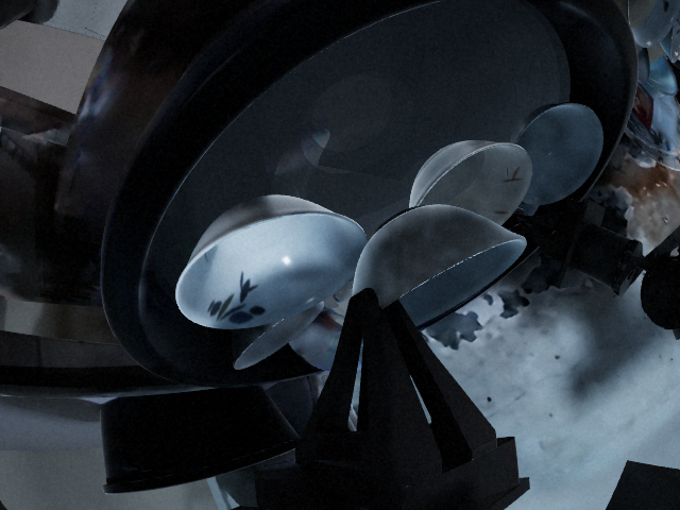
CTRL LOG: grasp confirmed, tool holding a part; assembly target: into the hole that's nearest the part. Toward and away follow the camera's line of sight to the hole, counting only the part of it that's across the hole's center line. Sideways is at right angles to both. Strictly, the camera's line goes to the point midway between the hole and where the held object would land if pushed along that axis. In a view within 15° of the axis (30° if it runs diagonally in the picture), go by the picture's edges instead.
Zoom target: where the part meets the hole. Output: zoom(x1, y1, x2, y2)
zoom(220, 60, 560, 400)
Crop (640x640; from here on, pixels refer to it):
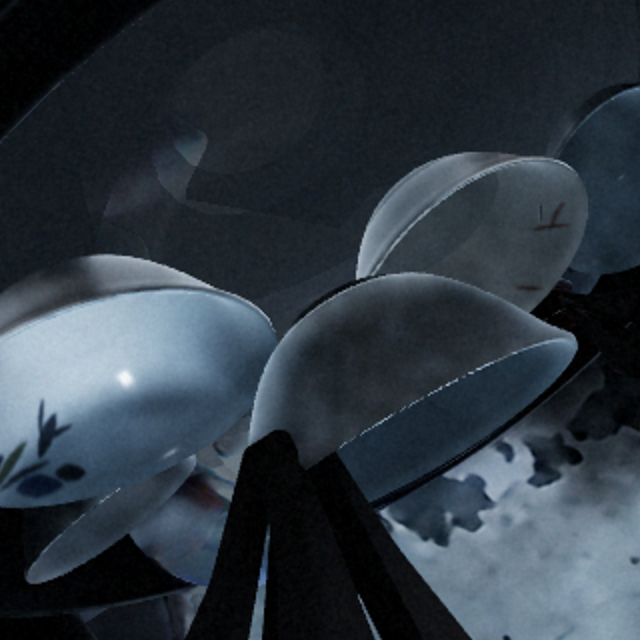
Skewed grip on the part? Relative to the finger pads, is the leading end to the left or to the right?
Left
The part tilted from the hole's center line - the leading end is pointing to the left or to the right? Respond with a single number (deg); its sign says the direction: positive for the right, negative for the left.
2
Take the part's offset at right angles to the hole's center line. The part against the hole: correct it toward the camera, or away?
toward the camera
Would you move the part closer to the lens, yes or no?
Yes
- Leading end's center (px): x=343, y=319
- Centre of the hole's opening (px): x=265, y=126
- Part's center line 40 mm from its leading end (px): x=406, y=428
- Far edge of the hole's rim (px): x=307, y=187
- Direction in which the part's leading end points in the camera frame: [-0.38, -0.82, 0.43]
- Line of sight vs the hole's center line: 44 degrees
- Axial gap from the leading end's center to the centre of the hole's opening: 74.5 mm
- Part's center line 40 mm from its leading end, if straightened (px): x=410, y=424
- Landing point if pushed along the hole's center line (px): x=244, y=174
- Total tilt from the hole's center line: 3 degrees
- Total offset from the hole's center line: 22.3 mm
